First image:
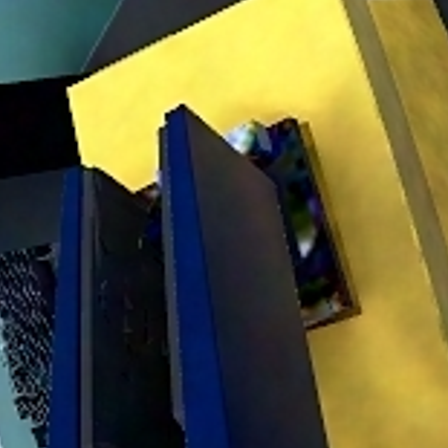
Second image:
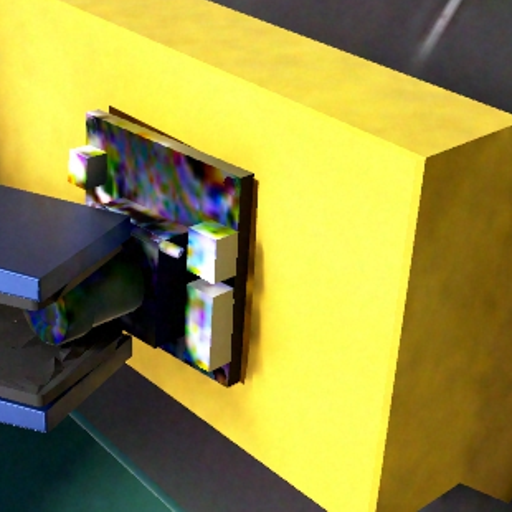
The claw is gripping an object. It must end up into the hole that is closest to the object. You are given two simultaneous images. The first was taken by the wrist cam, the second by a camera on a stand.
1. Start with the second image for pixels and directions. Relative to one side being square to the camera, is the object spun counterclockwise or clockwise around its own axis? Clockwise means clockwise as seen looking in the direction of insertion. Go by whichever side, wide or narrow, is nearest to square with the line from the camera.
clockwise
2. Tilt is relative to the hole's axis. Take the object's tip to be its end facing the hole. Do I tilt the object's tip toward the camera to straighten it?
Yes.
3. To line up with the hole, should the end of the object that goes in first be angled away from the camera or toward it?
toward
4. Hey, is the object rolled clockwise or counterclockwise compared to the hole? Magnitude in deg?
2° counterclockwise
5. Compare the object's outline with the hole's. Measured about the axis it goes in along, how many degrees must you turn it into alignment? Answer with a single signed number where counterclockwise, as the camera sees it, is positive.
-2 degrees
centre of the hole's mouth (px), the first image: (246, 246)
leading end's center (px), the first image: (240, 247)
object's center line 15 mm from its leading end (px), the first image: (198, 237)
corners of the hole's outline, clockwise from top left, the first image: (144, 186), (307, 118), (362, 314), (186, 367)
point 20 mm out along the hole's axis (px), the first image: (194, 236)
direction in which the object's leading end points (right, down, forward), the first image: [0.55, 0.17, 0.82]
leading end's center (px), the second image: (168, 242)
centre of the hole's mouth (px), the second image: (176, 242)
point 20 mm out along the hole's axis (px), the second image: (81, 278)
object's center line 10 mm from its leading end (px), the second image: (123, 258)
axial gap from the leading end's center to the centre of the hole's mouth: 2 mm
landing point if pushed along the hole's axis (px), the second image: (175, 239)
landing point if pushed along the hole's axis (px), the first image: (244, 247)
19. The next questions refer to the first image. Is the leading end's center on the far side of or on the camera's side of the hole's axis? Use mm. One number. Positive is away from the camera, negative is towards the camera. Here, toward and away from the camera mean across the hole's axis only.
0
